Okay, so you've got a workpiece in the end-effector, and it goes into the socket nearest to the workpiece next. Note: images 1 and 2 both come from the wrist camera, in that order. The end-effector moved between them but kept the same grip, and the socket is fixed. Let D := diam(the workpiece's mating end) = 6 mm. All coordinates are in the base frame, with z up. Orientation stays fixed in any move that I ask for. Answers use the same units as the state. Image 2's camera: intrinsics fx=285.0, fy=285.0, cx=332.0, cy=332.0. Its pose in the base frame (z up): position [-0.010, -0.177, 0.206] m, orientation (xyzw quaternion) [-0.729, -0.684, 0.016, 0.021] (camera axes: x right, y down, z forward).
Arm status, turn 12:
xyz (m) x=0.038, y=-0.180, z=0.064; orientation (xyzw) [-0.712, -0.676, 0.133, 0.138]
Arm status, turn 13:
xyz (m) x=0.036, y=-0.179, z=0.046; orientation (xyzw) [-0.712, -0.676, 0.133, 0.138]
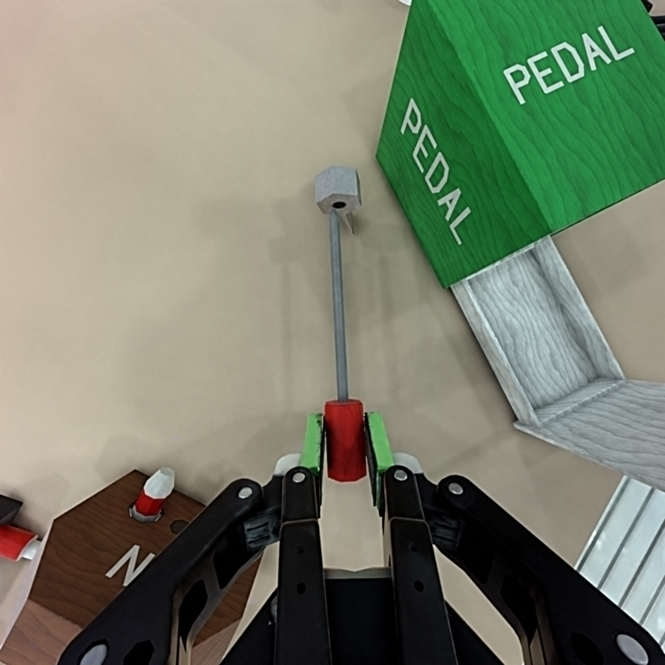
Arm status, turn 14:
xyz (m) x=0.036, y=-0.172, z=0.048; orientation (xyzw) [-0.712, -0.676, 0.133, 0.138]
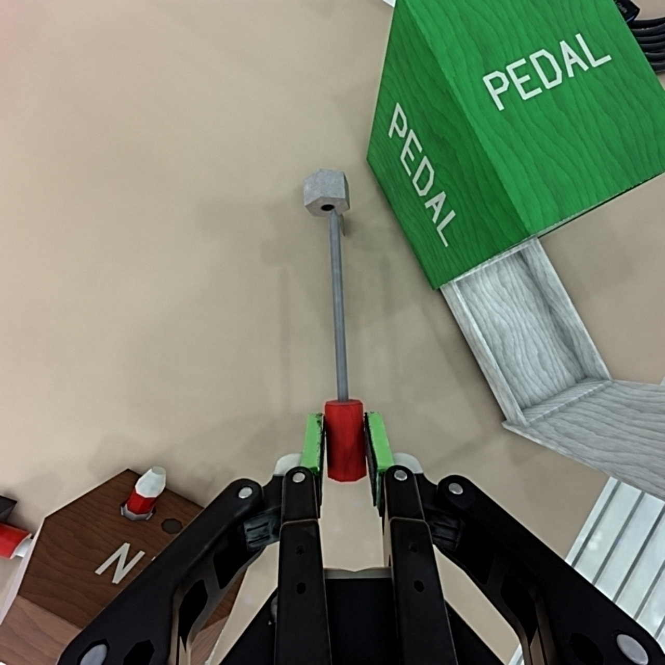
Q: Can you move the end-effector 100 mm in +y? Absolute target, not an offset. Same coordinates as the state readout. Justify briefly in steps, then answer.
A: Now at x=0.036, y=-0.172, z=0.048
Move by x=0.000, y=0.100, z=0.000
x: 0.036 + 0.000 = 0.036
y: -0.172 + 0.100 = -0.072
z: 0.048 + 0.000 = 0.048
Answer: x=0.036, y=-0.072, z=0.048
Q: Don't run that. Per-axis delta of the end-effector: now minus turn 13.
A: x=0.000, y=0.007, z=0.002
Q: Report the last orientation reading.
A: [-0.712, -0.676, 0.133, 0.138]
